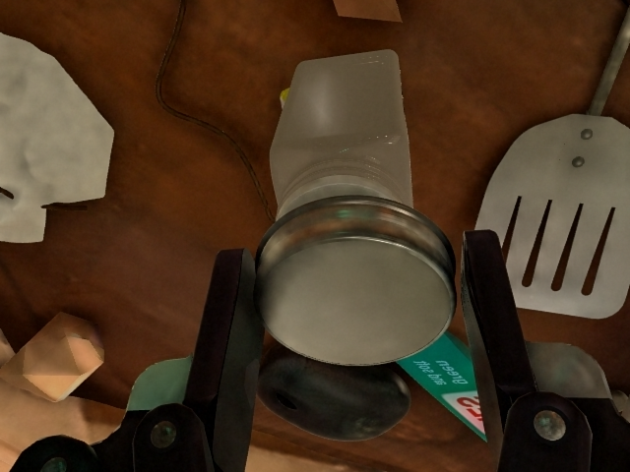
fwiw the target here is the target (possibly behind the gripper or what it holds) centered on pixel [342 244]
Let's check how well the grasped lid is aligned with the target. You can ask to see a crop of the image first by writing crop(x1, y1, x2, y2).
crop(150, 30, 540, 420)
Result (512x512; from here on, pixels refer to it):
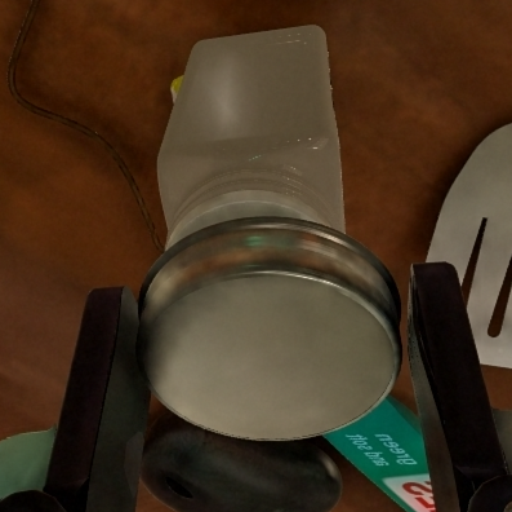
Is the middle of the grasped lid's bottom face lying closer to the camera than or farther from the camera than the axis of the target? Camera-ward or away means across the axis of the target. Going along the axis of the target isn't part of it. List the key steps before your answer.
Leading end at [267, 316], target at [252, 281]
Gap along the axis ≈ 28.0 mm
Pushed straight on, it lands at [269, 228]
Its miss has a component of 53.9 px closer to the camera
Scale that way ≈ 3.99 px/mm
Offset = 53.9 / 3.99 = 13.5 mm
Answer: Closer
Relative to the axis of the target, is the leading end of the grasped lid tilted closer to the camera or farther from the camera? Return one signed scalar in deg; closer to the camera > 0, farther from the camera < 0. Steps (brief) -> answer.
Leading end at [267, 316]
10 mm back along its center line: [267, 361]
If it were straight, that would be at [267, 355]
The difference has a component of 6.3 px farther from the camera
At about 4.65 px/mm, that's 6.3 / 4.65 = 1.4 mm
Its back end leans asin(1.4 / 10) = 8° that way, so its leading end points closer to the camera
Answer: +8
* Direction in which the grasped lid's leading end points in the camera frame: [0.06, -0.68, 0.73]
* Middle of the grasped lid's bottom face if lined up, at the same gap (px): [248, 373]
